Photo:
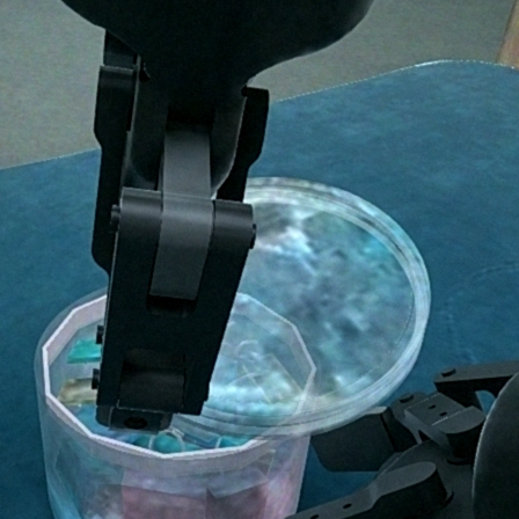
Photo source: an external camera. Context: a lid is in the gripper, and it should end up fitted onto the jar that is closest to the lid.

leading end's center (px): [264, 307]
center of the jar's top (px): [178, 358]
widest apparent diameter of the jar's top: 272 px
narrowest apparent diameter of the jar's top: 175 px
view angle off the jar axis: 51°
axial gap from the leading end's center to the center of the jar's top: 19.9 mm
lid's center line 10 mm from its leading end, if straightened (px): [267, 282]
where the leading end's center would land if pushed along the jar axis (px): [259, 354]
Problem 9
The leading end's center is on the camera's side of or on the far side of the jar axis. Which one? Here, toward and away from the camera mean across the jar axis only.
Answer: far side
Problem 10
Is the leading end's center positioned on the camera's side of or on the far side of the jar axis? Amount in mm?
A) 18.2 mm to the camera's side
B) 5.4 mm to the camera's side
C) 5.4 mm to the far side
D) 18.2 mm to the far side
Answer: C
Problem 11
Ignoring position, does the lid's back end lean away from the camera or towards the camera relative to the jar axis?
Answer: towards
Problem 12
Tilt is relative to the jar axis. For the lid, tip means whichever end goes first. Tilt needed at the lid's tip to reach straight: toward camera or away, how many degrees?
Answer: Toward, 14°
